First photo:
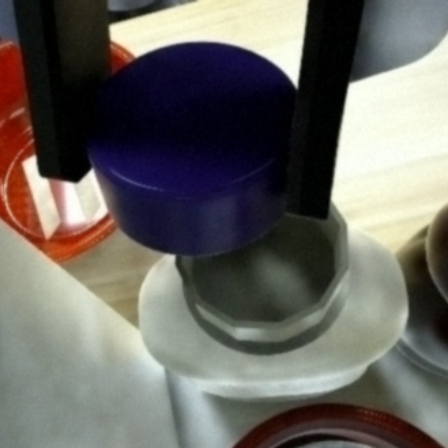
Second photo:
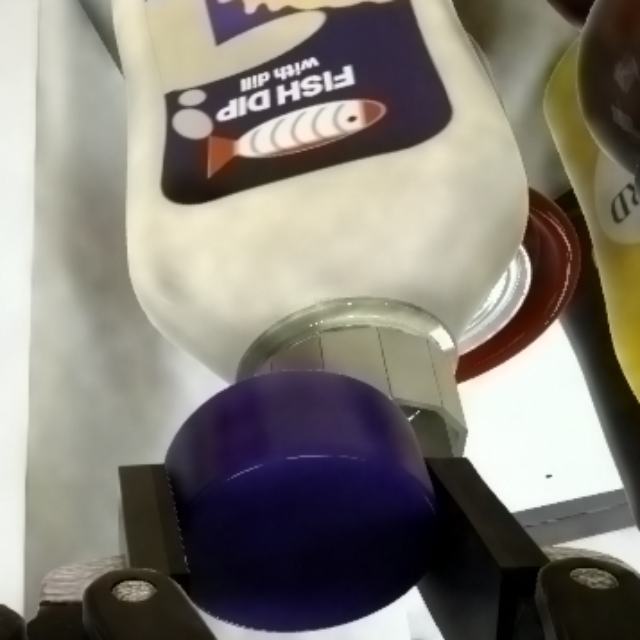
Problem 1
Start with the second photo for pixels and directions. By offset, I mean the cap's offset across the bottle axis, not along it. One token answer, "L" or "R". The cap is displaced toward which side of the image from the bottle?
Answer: L
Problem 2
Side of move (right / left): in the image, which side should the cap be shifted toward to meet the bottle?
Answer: Right
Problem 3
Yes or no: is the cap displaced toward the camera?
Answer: Yes
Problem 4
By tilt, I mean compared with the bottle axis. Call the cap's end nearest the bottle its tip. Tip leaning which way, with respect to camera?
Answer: Away from the camera.
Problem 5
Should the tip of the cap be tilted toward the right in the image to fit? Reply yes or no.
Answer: yes
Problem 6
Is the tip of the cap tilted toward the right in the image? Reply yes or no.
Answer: no
